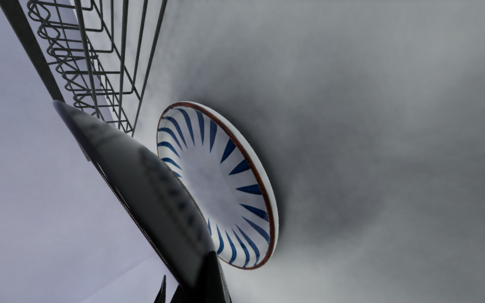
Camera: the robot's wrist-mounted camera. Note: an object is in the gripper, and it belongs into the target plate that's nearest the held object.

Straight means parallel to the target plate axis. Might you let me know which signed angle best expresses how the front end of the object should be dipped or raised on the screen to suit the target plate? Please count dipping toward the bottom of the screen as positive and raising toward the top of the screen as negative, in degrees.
+8.1°
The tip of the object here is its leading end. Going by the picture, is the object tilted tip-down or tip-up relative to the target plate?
tip-up
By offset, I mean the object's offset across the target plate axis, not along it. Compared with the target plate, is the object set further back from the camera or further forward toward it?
Further forward
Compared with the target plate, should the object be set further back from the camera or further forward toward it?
Further back
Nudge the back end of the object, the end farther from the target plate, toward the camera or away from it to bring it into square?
Toward the camera
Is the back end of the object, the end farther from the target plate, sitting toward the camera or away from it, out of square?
Away from it
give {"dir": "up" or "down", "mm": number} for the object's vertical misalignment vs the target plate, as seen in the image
{"dir": "up", "mm": 7}
